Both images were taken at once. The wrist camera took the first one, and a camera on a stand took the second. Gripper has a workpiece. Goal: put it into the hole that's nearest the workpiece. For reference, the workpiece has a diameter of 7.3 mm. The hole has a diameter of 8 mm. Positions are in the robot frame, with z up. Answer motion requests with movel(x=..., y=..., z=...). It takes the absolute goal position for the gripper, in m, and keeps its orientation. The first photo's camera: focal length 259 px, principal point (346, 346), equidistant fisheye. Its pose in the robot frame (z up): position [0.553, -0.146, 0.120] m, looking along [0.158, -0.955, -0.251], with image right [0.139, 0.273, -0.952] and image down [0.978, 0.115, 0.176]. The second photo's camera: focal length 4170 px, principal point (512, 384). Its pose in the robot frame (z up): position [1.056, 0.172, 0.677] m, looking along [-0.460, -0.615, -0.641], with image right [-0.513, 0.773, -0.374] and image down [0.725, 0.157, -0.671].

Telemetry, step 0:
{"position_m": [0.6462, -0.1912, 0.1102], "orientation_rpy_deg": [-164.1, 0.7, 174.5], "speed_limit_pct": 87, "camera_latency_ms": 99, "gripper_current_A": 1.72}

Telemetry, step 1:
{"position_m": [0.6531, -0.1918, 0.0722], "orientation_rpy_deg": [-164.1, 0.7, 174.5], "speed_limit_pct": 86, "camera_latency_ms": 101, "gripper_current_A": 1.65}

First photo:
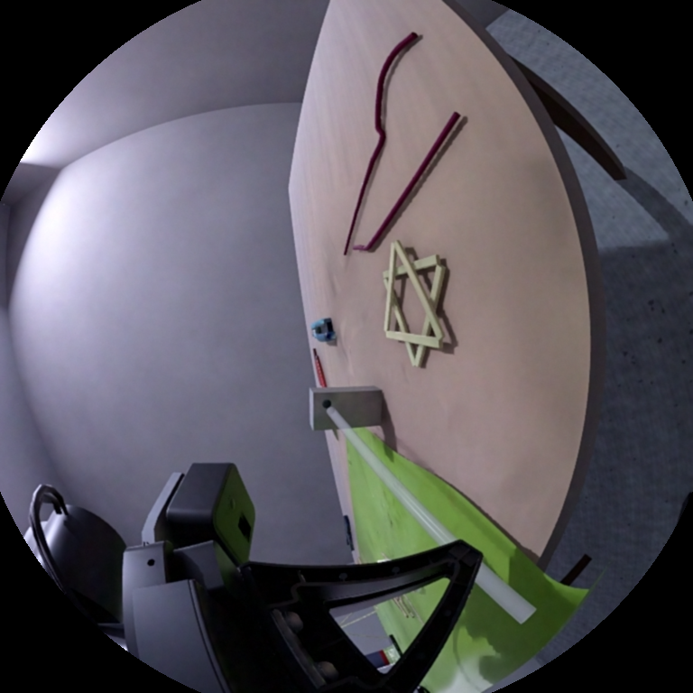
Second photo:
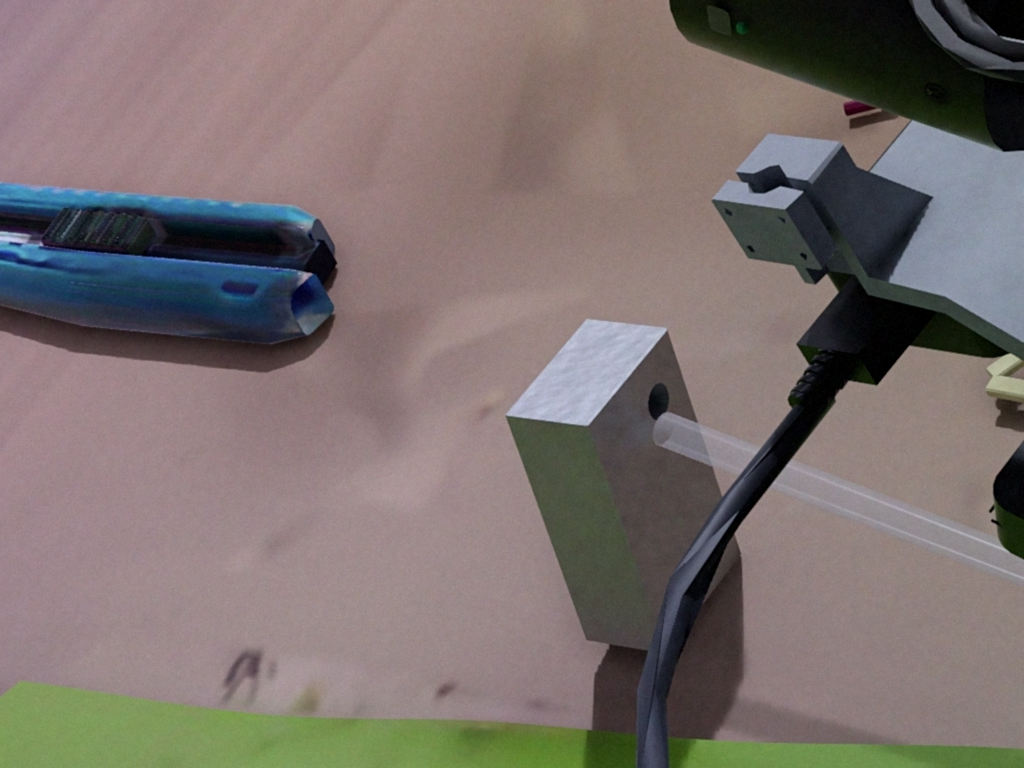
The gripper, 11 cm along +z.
movel(x=0.6531, y=-0.1918, z=0.1822)
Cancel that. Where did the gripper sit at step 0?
[0.6462, -0.1912, 0.1102]
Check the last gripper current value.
1.65 A
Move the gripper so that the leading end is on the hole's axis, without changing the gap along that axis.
movel(x=0.6474, y=-0.1922, z=0.0741)
